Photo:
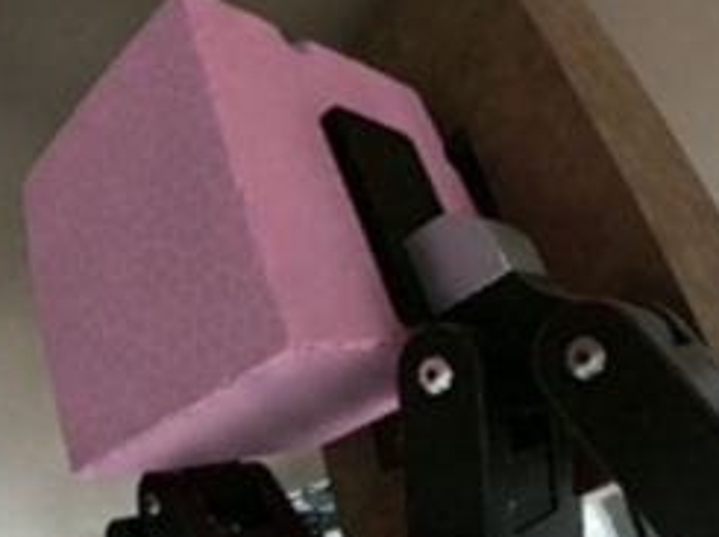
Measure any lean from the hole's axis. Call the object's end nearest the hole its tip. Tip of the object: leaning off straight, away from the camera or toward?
Away
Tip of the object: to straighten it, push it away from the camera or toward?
Toward
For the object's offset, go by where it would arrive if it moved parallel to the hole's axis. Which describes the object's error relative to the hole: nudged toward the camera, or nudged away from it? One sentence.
It's nudged away from the camera.
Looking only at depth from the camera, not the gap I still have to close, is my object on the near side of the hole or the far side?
It's on the far side.
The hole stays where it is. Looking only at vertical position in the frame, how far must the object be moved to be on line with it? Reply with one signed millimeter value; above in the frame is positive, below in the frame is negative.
-6.8 mm
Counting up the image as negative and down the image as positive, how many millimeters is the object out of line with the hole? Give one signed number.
-6.8 mm
